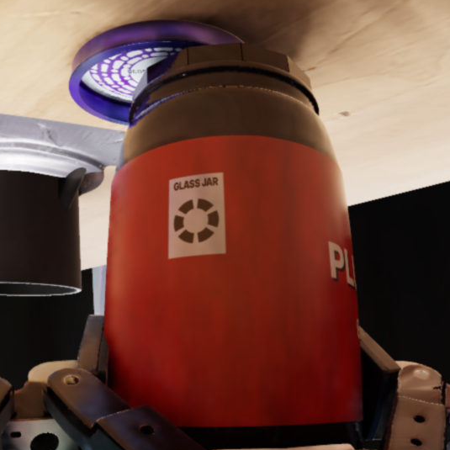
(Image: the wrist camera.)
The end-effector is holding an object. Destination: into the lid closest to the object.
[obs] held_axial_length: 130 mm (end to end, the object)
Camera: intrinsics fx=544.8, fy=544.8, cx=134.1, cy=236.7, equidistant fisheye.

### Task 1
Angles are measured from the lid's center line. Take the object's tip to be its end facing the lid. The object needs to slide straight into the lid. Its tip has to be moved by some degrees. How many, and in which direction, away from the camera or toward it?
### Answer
8 degrees, toward the camera.
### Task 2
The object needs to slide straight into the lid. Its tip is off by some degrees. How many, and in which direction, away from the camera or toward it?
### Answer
8 degrees, away from the camera.
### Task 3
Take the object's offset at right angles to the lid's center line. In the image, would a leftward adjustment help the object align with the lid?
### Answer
Yes
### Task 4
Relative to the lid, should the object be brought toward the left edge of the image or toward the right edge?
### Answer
It should be brought toward the left edge.
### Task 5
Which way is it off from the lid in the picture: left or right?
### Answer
Right
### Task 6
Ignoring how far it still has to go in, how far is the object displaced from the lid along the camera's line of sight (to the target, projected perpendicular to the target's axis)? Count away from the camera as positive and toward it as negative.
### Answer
-6.0 mm
